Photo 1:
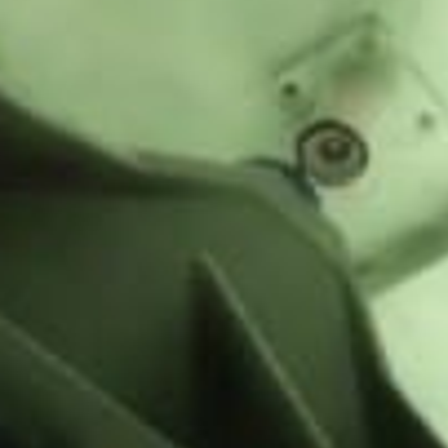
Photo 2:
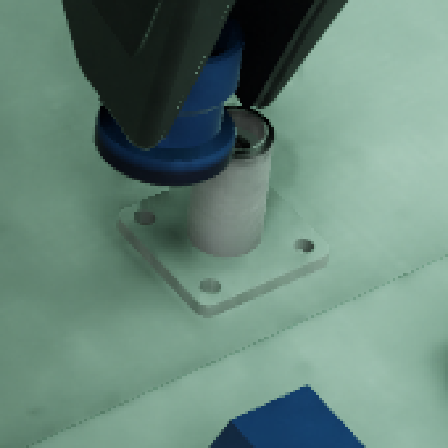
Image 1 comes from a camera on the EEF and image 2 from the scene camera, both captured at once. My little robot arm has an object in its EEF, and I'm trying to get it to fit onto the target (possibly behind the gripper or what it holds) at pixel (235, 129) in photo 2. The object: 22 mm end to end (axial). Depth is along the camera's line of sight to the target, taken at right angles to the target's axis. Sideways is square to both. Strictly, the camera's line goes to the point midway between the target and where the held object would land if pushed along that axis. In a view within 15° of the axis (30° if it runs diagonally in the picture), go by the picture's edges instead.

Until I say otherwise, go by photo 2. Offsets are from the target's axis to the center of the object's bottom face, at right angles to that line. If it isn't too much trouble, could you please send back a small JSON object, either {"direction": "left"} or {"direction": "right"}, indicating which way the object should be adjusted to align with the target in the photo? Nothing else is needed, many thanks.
{"direction": "right"}
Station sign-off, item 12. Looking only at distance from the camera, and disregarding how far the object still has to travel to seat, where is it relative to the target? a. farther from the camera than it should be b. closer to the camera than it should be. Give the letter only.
b
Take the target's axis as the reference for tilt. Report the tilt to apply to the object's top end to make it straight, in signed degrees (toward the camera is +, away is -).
+6°
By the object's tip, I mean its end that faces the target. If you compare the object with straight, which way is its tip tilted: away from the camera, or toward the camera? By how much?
Toward the camera, 6 degrees
